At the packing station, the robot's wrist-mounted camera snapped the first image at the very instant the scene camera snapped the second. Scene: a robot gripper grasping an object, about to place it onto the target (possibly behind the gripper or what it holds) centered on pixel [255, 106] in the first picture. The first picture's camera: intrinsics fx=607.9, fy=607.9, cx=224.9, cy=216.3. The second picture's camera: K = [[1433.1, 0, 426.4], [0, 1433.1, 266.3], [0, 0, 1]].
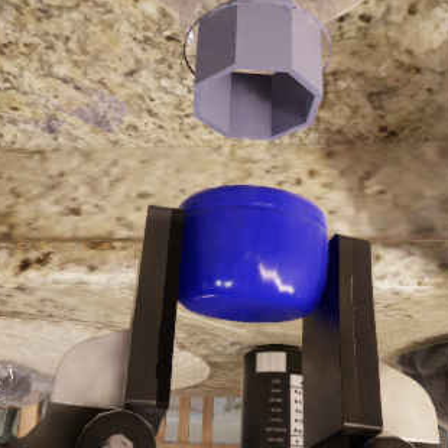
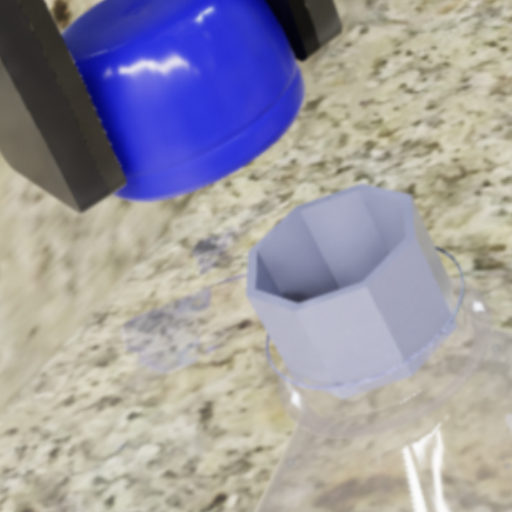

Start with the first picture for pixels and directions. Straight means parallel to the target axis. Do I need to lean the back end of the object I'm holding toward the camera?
Yes.
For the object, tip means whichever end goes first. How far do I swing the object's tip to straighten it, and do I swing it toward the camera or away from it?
4°, away from the camera
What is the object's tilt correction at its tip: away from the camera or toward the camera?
The tip needs 4° away from the camera.
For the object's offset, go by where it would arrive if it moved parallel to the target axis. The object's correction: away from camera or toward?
Toward the camera.
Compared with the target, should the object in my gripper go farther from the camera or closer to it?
It should go closer to the camera.
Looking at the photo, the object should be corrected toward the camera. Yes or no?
Yes
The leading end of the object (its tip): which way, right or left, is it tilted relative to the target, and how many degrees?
Right, 2°
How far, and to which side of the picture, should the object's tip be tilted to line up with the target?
2° to the left
